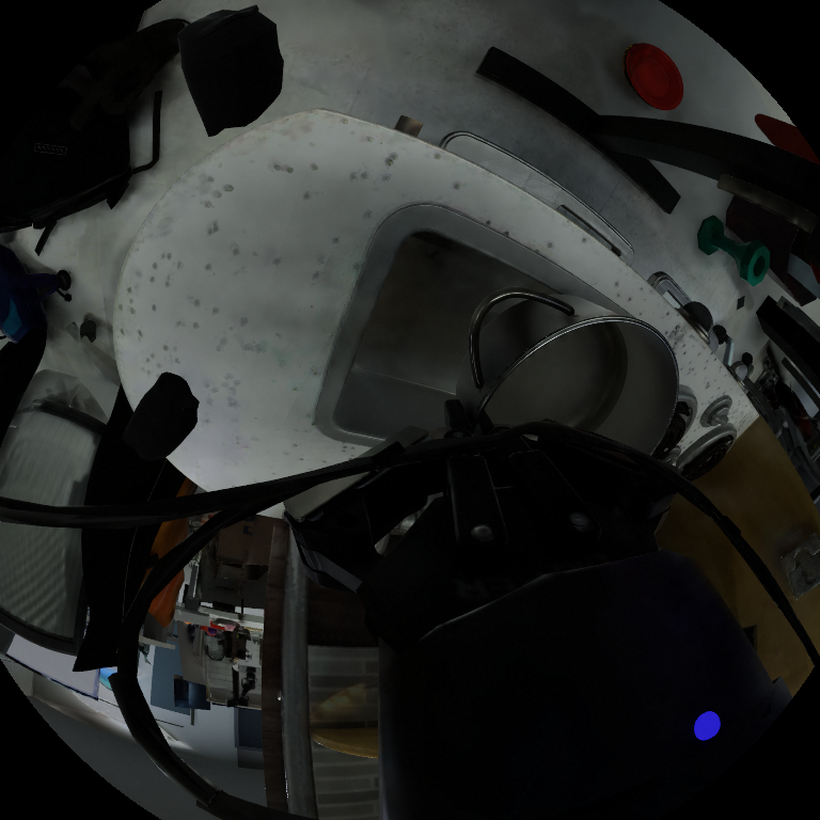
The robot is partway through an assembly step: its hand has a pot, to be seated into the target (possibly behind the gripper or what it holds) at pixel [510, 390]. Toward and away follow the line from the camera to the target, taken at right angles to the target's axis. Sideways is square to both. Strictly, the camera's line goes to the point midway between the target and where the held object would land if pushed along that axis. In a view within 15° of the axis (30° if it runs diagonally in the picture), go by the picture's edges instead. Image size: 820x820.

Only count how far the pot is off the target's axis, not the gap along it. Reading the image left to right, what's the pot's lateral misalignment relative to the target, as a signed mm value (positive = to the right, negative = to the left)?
+23.3 mm
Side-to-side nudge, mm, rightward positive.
-23.3 mm
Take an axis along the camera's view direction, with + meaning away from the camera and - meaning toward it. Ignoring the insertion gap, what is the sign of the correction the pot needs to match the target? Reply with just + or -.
+
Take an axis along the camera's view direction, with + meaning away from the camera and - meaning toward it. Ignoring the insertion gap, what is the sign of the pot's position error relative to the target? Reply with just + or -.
-
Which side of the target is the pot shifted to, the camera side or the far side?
The camera side, 16.1 mm.
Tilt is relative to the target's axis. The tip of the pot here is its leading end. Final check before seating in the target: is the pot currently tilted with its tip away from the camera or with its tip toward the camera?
It is tilted with its tip 10° away from the camera.
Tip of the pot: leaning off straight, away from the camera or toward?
Away
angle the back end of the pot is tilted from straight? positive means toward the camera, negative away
+10°
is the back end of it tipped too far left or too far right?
right
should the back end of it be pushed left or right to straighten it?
left
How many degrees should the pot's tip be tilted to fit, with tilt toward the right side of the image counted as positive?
6°
